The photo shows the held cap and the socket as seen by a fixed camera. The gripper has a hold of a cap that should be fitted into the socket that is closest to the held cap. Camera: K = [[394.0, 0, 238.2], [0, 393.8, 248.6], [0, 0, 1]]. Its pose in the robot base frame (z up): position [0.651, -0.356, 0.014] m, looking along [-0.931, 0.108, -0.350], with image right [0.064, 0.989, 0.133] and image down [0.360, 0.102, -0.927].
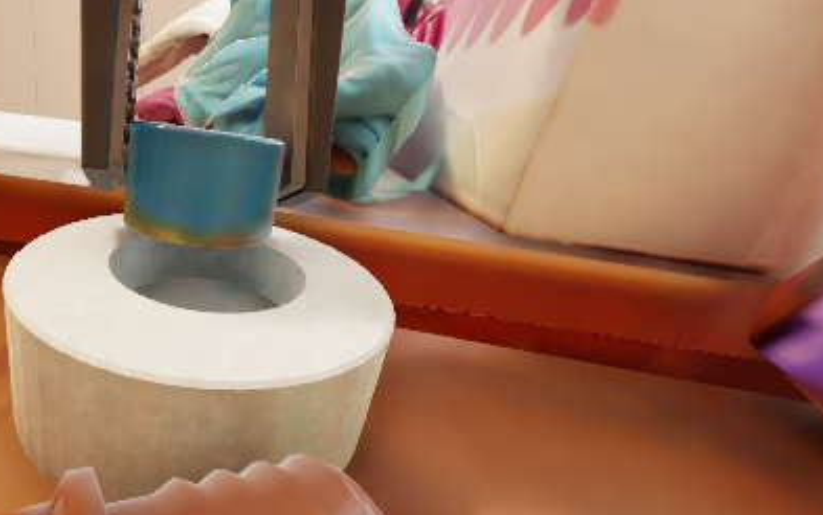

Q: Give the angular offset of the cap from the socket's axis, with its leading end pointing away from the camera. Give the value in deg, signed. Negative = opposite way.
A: -4
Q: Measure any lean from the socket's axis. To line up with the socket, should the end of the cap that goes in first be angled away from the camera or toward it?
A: away
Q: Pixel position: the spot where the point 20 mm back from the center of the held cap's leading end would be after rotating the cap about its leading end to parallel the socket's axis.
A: (208, 133)
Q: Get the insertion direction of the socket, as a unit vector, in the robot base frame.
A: [0.00, 0.00, -1.00]
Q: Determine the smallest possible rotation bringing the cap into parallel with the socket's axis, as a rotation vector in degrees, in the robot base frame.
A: [0, 4, 0]
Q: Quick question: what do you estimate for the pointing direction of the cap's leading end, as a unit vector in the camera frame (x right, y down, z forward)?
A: [-0.13, 0.95, 0.28]
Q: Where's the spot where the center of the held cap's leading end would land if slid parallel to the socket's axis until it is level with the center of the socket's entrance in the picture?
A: (197, 239)
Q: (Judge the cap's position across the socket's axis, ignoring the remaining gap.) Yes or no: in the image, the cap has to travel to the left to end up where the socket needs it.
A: No
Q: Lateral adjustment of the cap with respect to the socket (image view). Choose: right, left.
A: Right
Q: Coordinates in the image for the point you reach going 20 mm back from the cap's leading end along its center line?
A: (208, 132)
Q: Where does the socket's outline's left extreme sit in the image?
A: (111, 252)
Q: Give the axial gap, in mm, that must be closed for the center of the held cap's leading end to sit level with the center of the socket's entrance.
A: 3.2 mm
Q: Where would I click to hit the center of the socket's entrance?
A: (210, 263)
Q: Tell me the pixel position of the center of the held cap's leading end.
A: (198, 226)
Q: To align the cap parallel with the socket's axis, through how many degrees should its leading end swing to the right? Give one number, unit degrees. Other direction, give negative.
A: 0
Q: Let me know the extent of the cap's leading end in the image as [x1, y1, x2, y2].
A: [122, 209, 270, 249]
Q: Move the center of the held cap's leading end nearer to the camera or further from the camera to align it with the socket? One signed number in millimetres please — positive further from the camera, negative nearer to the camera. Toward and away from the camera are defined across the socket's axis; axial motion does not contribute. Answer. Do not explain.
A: -12.5
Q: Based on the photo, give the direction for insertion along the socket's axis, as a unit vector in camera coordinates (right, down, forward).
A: [-0.13, 0.93, 0.35]
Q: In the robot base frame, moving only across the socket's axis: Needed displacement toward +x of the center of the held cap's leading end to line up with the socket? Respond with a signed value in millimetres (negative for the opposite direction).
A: 12.5
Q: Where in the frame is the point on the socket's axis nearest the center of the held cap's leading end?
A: (211, 247)
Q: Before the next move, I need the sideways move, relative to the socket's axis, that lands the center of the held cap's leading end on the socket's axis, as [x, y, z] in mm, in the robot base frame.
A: [12.5, 2.9, 0.0]
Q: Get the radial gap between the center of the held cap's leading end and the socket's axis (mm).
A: 12.9 mm
